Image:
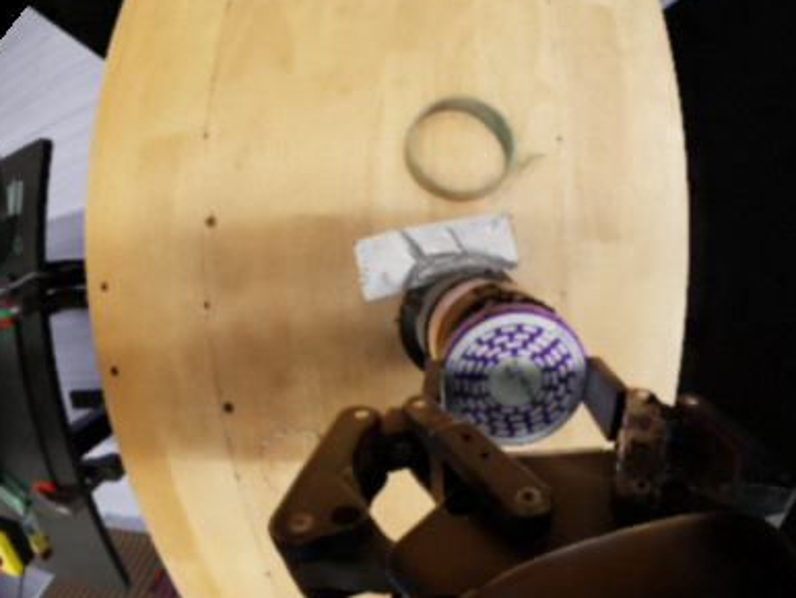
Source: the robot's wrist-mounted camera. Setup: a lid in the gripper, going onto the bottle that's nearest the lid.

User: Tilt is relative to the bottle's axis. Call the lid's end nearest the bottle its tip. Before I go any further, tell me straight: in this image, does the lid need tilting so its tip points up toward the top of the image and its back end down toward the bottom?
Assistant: No
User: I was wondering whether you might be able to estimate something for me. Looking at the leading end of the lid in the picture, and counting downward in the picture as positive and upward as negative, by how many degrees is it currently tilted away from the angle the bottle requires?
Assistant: -9°
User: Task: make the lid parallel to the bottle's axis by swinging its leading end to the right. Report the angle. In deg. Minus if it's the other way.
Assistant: -8
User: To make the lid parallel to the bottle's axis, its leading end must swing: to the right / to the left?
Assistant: left
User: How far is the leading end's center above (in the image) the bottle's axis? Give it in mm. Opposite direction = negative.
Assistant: -4
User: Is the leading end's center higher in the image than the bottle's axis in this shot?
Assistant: no
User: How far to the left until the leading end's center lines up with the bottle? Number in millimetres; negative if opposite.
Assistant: -7
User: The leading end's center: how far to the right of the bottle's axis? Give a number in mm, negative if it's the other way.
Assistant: -7
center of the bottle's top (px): [518, 360]
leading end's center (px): [512, 375]
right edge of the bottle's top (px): [574, 358]
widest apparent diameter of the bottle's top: 123 px
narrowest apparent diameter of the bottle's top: 112 px
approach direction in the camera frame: [-0.16, -0.26, 0.95]
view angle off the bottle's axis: 24°
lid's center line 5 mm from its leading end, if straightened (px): [516, 378]
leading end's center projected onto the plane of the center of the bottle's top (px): [504, 368]
